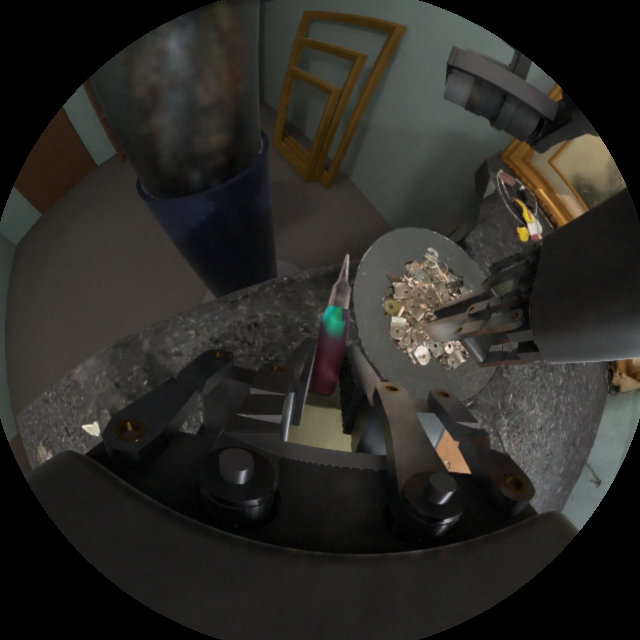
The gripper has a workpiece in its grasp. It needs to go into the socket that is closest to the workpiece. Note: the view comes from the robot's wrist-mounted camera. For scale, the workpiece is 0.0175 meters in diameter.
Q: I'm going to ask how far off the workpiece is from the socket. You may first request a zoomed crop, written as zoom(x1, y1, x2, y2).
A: zoom(250, 290, 400, 440)
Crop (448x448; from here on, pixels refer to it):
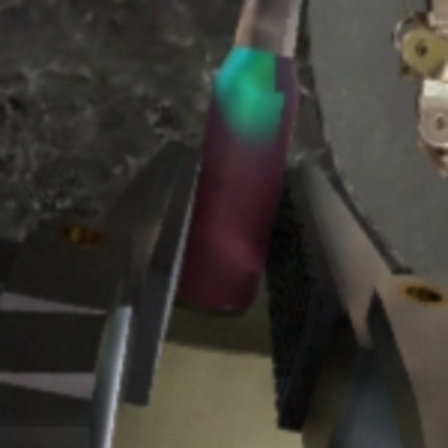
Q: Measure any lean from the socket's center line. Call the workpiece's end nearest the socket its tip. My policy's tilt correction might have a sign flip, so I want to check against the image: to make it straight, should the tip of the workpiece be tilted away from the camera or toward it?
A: The tip should be tilted toward the camera.
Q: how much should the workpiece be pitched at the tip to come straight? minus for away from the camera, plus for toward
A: +5°
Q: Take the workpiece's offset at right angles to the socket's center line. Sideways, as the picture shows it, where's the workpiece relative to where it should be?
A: Too far right
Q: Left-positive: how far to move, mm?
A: 2.3 mm
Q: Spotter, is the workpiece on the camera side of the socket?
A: Yes
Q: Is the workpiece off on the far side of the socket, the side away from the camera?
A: No
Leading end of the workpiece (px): (215, 296)
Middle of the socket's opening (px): (203, 303)
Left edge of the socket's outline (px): (160, 294)
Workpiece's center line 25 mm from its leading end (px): (238, 180)
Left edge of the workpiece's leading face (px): (175, 288)
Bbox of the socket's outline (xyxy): [160, 291, 246, 316]
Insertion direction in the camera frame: [-0.18, 0.98, -0.07]
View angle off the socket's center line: 76 degrees
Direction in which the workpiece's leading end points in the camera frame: [-0.18, 0.98, 0.03]
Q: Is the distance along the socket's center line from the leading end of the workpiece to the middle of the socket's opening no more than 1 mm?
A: No
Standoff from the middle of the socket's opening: 4.7 mm
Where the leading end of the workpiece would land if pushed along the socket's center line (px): (211, 317)
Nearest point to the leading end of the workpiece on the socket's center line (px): (207, 283)
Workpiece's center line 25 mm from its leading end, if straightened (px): (238, 179)
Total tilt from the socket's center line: 5 degrees
